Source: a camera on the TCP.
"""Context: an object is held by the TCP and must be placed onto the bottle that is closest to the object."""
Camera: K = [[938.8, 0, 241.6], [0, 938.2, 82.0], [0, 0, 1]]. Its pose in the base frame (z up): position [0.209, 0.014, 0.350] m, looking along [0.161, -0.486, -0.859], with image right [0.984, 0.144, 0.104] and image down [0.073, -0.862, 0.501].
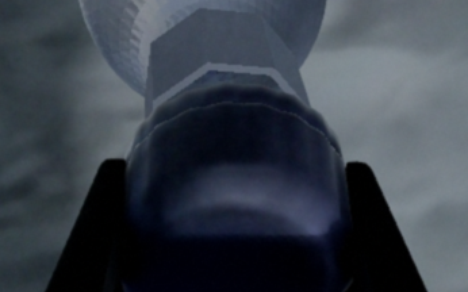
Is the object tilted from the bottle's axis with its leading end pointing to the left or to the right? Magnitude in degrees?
5 degrees right
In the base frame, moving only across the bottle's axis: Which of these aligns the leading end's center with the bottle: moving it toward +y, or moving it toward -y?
-y
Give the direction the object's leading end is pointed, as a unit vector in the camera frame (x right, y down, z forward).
[-0.02, -0.58, 0.81]
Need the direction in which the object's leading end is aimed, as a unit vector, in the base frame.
[0.07, 0.10, -0.99]
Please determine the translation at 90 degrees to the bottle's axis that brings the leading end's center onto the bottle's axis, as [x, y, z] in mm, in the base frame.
[0.8, -2.7, 0.0]
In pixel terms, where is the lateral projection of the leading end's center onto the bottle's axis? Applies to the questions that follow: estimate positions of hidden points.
[236, 177]
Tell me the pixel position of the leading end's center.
[234, 163]
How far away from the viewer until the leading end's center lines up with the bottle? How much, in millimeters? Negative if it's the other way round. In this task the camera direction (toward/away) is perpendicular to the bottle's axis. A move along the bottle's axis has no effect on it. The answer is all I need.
2.9
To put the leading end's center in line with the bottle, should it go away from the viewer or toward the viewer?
away
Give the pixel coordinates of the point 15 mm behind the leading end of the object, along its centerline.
[235, 229]
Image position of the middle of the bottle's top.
[229, 134]
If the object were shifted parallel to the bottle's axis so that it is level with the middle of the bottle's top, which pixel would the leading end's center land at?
[227, 120]
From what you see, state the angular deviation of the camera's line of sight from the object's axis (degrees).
40
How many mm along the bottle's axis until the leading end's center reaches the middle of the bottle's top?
12.5 mm
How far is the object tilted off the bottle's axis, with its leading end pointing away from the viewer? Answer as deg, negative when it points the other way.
-5
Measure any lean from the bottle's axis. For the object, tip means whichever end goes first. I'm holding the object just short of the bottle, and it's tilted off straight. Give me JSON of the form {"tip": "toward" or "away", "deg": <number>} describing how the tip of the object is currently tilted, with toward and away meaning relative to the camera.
{"tip": "toward", "deg": 5}
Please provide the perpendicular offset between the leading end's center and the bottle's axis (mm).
2.9
